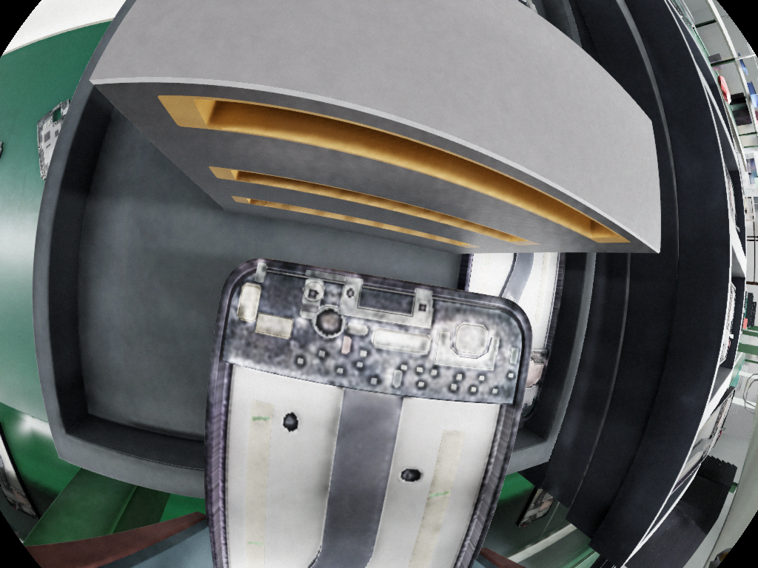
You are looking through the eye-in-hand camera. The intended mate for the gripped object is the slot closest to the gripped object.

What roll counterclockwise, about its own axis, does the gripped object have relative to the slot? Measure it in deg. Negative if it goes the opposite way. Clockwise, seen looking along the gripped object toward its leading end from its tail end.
16.5

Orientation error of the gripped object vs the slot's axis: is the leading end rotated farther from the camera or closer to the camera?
Farther

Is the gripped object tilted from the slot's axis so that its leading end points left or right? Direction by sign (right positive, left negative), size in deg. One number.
-0.4

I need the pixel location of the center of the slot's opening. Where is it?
[398, 207]

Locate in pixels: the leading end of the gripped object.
[385, 279]

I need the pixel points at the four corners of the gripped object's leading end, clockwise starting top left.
[246, 254], [521, 299], [507, 302], [256, 261]

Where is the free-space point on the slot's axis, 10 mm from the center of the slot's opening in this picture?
[392, 249]

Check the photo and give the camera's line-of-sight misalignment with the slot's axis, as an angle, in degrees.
76.6

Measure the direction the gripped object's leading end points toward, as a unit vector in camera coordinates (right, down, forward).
[0.16, -0.98, 0.15]

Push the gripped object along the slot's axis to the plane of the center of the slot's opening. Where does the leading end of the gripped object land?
[397, 207]
